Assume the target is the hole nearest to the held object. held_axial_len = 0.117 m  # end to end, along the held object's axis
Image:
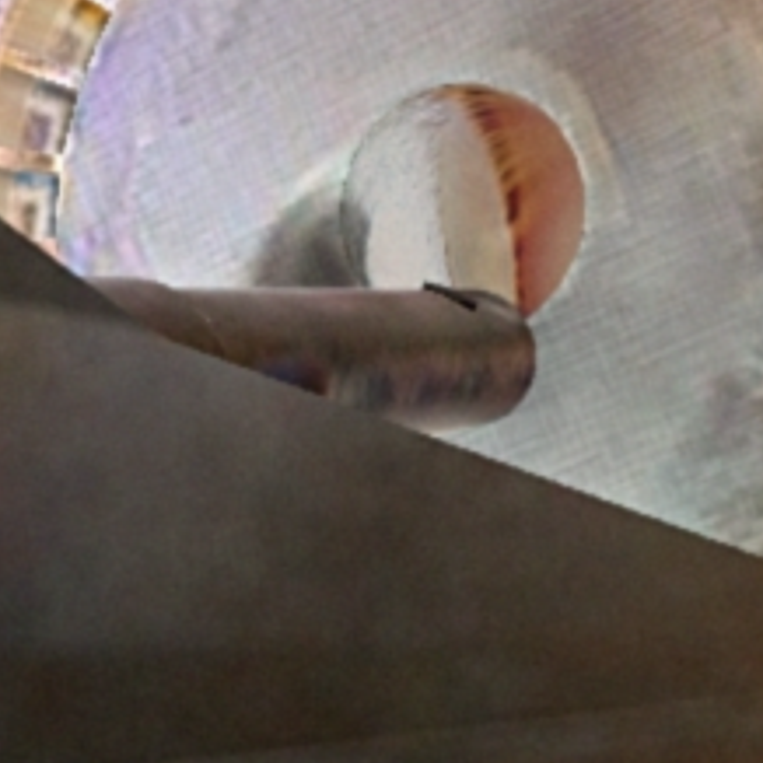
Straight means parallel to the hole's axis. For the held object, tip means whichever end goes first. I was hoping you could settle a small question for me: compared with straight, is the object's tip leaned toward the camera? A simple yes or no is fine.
No

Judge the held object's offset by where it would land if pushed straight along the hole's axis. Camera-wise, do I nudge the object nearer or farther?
farther

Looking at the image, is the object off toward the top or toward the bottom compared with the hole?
It's off toward the bottom of the image.

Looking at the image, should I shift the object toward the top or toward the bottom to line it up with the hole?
Shift it toward the top of the image.

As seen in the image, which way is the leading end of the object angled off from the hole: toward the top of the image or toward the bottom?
top

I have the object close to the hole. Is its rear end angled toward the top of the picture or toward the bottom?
Bottom

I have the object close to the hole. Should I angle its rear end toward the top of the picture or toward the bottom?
Top
